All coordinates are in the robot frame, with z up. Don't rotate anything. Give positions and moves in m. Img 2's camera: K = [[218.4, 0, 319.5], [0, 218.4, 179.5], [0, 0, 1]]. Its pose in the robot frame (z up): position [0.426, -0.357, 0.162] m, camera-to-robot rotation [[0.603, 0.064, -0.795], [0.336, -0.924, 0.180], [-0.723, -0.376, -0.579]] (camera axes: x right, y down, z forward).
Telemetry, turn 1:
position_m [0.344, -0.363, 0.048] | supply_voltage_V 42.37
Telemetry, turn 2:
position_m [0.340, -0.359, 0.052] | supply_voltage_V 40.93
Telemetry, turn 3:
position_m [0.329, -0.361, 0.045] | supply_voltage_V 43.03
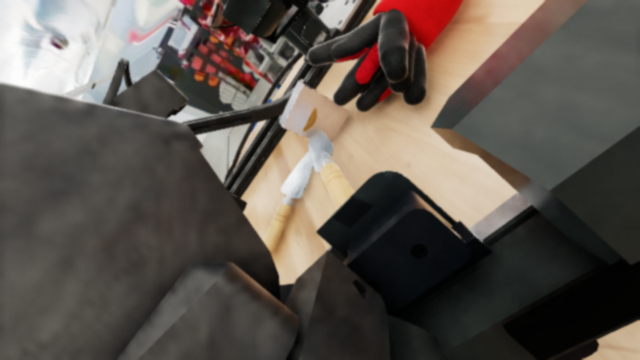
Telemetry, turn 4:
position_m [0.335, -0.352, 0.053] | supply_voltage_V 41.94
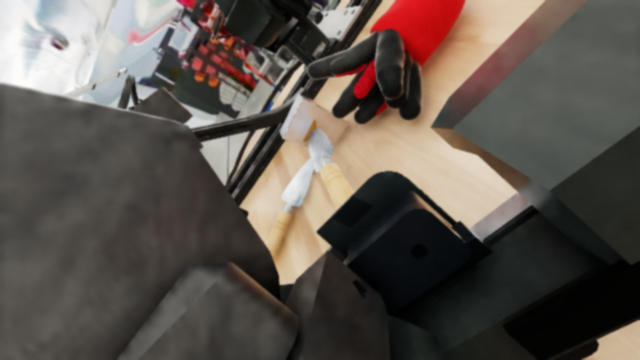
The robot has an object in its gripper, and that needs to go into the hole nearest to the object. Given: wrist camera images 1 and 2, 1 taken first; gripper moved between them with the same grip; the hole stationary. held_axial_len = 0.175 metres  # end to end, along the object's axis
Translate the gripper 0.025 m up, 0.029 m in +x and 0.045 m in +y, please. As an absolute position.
[0.364, -0.307, 0.078]

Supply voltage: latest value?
41.94 V

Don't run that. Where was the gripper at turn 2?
[0.340, -0.359, 0.052]
